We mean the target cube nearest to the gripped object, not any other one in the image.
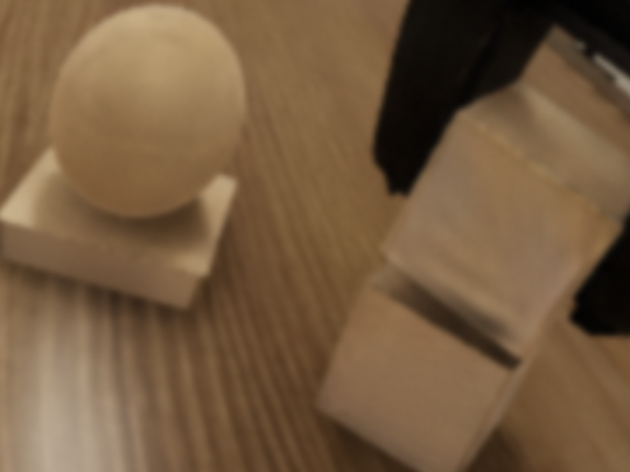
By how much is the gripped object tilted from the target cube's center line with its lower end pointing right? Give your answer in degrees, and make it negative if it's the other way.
-5
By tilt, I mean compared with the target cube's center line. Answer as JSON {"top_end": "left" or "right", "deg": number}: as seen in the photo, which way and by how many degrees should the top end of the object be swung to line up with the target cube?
{"top_end": "left", "deg": 5}
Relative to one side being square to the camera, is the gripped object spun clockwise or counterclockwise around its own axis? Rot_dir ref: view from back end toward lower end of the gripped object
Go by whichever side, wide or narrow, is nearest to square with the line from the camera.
clockwise
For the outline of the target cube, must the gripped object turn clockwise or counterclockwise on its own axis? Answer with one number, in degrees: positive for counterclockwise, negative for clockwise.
-1
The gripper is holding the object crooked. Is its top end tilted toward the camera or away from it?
toward
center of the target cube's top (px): (468, 295)
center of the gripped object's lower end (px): (480, 273)
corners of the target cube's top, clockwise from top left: (362, 279), (432, 232), (560, 310), (513, 373)
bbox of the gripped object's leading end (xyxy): [369, 198, 574, 364]
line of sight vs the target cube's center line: 62°
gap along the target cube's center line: 5.4 mm
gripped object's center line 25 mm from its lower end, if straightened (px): (544, 151)
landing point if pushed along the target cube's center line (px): (468, 297)
